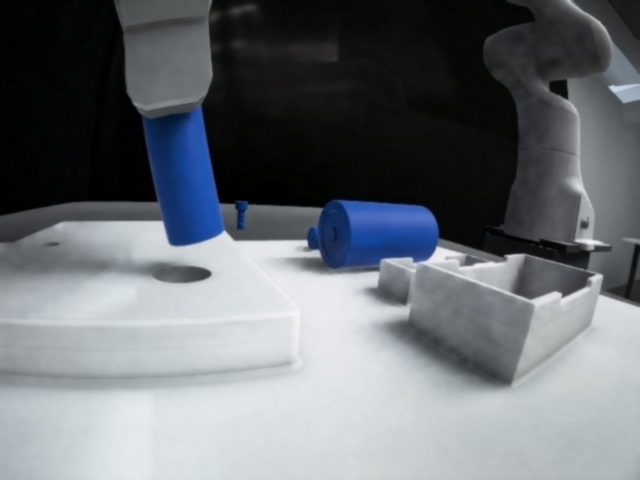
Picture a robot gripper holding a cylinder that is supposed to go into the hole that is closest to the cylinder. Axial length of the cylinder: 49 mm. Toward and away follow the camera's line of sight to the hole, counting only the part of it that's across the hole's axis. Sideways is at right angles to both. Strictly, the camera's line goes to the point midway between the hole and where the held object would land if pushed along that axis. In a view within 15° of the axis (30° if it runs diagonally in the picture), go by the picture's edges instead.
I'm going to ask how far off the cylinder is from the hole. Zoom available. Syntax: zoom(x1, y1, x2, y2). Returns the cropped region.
zoom(90, 80, 350, 340)
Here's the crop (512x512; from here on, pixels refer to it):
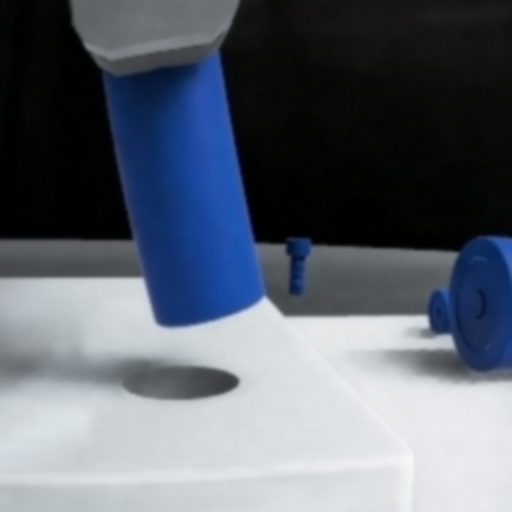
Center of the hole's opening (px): (180, 380)
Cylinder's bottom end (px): (210, 309)
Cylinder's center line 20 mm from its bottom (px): (178, 167)
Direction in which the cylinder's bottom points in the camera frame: [0.16, 0.95, 0.28]
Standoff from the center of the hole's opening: 0.0100 m
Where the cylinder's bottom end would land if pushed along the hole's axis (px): (211, 379)
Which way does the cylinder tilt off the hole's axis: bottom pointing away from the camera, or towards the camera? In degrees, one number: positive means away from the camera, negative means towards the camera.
1.0
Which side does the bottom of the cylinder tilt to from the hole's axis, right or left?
Right
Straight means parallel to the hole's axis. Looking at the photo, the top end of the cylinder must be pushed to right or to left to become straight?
right
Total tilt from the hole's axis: 14.9 degrees
